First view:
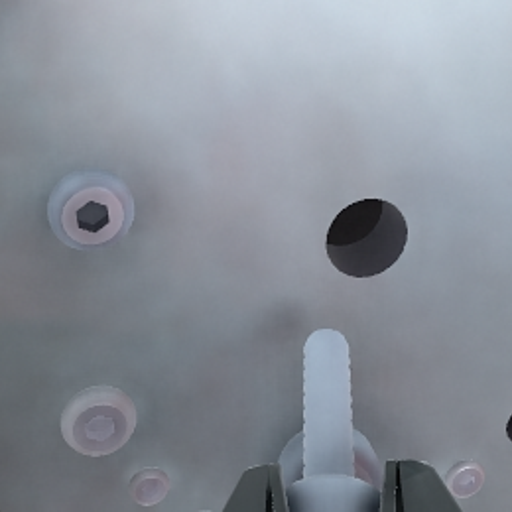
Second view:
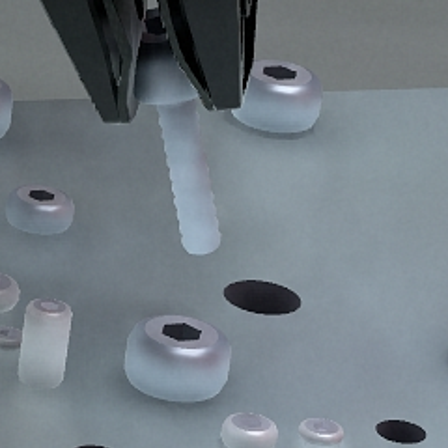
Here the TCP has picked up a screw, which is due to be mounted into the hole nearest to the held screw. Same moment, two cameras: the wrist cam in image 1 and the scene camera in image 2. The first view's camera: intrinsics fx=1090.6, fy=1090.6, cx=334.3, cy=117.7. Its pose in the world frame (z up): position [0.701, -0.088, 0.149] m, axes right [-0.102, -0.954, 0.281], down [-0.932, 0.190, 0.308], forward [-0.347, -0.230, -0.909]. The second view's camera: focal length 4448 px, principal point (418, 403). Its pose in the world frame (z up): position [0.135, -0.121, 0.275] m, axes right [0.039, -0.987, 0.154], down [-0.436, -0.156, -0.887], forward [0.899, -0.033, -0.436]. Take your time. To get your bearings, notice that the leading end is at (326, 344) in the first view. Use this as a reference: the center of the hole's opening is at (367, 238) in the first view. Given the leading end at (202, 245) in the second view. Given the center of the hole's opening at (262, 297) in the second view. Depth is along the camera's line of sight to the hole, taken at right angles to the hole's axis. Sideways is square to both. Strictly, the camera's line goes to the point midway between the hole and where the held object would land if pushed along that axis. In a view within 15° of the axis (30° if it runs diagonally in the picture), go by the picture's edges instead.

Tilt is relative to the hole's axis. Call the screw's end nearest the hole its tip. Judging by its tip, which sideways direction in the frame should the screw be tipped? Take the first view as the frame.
Left

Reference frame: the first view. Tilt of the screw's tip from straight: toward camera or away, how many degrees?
Toward, 2°

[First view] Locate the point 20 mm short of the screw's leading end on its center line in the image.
(329, 487)

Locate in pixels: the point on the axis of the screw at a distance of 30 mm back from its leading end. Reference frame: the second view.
(163, 34)

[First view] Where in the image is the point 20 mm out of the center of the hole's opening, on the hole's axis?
(429, 320)

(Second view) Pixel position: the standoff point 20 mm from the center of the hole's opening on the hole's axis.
(284, 152)

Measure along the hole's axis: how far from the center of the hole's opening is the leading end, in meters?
0.0089 m

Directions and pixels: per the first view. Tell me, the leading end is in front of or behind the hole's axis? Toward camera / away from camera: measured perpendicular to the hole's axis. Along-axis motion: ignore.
behind

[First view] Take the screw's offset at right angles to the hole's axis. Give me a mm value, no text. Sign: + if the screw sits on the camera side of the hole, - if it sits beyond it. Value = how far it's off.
-3.0

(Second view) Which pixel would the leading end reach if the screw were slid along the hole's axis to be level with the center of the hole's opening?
(192, 309)

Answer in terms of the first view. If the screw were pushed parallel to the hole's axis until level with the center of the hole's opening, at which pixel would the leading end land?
(305, 306)

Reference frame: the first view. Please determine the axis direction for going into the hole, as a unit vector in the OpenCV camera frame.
[-0.28, -0.31, 0.91]

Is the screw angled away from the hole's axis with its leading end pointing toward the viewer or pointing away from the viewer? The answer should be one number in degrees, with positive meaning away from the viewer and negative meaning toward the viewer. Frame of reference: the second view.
9
